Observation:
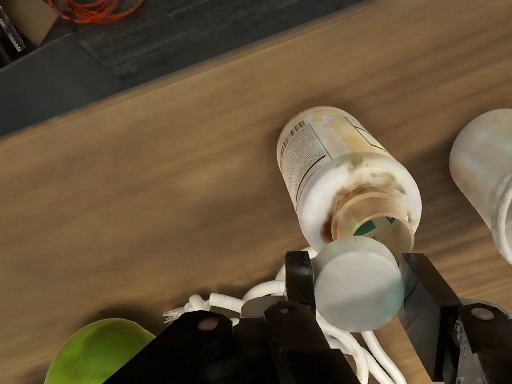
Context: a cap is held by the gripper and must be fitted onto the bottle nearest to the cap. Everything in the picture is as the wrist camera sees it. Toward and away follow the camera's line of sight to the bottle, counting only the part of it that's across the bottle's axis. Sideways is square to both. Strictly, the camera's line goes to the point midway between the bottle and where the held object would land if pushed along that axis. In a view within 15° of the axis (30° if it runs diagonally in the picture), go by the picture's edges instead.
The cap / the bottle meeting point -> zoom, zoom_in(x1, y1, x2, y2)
zoom_in(260, 170, 460, 370)
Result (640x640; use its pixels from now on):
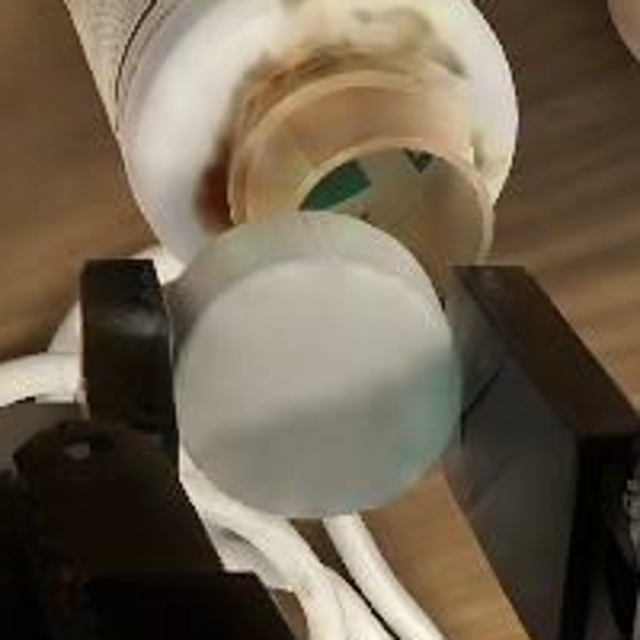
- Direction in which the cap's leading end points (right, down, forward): [0.03, -0.30, 0.95]
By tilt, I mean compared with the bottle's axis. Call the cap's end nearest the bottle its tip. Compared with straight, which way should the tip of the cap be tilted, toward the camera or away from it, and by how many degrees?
Toward the camera, 8°
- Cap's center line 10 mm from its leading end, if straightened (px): [325, 398]
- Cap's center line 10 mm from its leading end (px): [314, 388]
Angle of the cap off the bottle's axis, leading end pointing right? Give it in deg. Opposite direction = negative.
+3
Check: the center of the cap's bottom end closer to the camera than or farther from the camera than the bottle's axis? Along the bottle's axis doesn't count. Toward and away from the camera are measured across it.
Farther
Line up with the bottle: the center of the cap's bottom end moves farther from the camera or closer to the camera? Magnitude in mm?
Closer, 4 mm
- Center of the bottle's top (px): [386, 238]
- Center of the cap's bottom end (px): [298, 339]
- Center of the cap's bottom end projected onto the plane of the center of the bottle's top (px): [290, 322]
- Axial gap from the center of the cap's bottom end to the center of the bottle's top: 3 mm
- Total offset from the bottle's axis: 13 mm
